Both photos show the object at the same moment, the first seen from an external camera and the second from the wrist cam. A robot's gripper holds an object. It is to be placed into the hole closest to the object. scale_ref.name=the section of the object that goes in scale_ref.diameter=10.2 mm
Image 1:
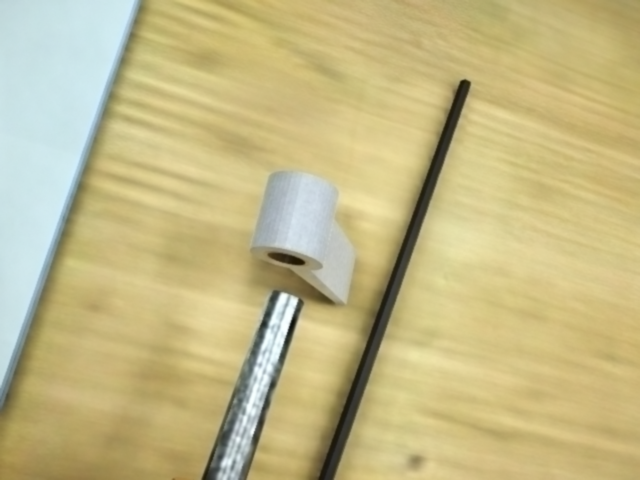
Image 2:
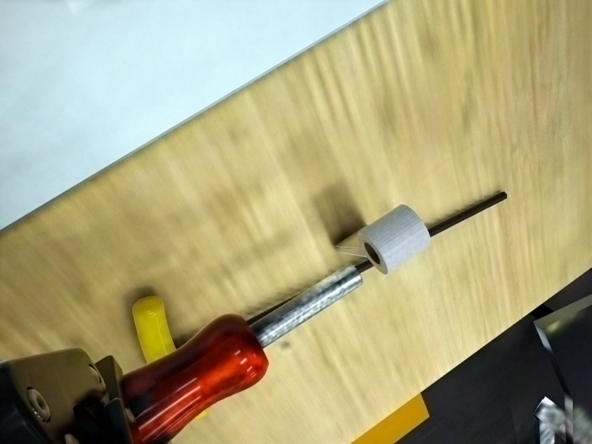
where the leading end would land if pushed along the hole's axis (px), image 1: (295, 259)
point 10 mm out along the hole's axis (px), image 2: (352, 266)
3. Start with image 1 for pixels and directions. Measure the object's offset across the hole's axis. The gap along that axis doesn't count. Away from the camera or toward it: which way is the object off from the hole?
toward
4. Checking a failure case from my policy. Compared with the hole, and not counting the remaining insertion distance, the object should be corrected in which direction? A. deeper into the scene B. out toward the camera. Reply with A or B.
A
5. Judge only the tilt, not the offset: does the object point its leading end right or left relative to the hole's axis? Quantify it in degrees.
5.6° right
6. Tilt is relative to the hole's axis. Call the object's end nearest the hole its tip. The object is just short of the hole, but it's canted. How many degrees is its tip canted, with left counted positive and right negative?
-5.6°
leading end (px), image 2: (355, 273)
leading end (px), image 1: (286, 297)
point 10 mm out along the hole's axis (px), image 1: (278, 293)
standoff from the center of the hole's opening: 10.9 mm
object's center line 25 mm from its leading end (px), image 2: (306, 305)
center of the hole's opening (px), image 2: (372, 253)
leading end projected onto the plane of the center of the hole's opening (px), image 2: (376, 259)
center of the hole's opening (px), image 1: (286, 259)
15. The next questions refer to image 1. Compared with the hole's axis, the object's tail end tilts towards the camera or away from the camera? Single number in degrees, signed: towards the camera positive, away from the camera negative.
5.5
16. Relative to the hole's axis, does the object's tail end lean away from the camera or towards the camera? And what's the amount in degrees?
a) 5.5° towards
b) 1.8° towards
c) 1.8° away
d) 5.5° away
a
